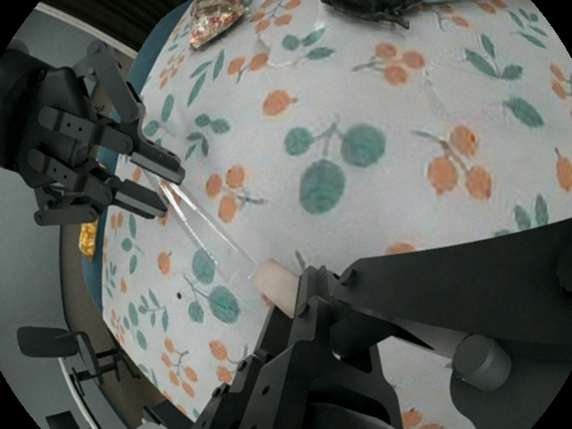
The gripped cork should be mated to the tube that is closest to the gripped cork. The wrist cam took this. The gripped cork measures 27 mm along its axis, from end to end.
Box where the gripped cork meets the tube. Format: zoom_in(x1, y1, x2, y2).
zoom_in(230, 210, 330, 310)
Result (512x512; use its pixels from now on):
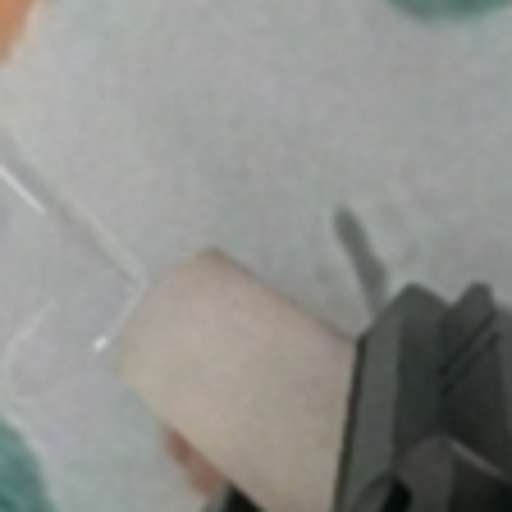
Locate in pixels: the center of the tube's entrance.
(74, 335)
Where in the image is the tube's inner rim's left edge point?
(12, 394)
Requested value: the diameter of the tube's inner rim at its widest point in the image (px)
170 px
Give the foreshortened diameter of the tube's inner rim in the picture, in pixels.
58 px
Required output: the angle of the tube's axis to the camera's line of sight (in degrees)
70 degrees
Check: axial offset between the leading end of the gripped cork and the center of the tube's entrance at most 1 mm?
no
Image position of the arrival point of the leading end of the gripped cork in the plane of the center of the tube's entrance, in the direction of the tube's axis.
(134, 277)
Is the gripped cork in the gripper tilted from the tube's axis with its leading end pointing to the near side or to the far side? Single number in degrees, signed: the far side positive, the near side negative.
0
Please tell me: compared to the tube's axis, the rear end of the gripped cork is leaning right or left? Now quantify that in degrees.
right, 5 degrees
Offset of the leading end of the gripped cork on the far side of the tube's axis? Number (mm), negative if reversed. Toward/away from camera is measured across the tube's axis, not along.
0
